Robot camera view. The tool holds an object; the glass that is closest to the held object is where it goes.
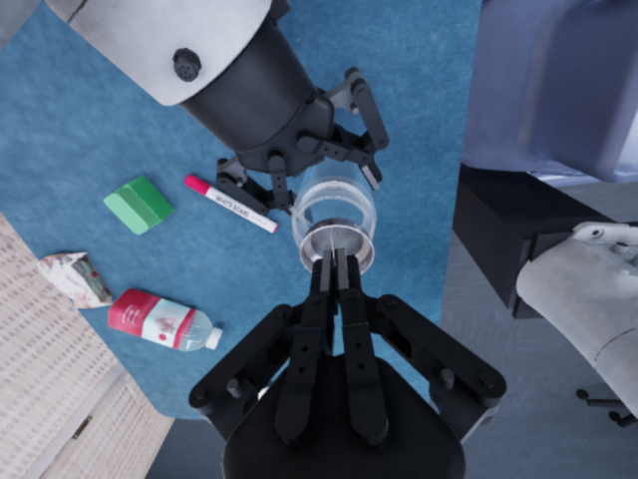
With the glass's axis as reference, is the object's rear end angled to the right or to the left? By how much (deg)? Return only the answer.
right, 1°

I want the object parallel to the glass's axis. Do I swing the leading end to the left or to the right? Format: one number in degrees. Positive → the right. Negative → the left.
1

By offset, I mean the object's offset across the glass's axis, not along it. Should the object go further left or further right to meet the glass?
left

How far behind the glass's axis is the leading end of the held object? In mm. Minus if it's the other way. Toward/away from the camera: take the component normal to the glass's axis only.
-0.1

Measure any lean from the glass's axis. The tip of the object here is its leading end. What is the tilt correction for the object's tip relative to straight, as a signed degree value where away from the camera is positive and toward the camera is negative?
+8°

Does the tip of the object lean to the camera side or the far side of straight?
It leans to the camera side, by 8°.

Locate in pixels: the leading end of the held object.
(336, 241)

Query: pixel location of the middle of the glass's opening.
(332, 233)

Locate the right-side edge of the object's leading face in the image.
(366, 243)

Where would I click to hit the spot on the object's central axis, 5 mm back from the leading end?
(336, 246)

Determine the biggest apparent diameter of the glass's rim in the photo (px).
73 px

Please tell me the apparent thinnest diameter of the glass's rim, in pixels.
63 px

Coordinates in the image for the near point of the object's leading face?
(338, 217)

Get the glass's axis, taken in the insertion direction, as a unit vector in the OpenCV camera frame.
[0.08, -0.52, 0.85]

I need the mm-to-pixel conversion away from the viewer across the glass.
1.1

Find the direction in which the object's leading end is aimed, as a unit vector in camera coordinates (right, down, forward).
[0.06, -0.63, 0.78]

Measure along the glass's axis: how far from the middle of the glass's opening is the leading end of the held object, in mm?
12.4 mm

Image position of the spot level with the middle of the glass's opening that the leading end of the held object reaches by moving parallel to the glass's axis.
(337, 233)
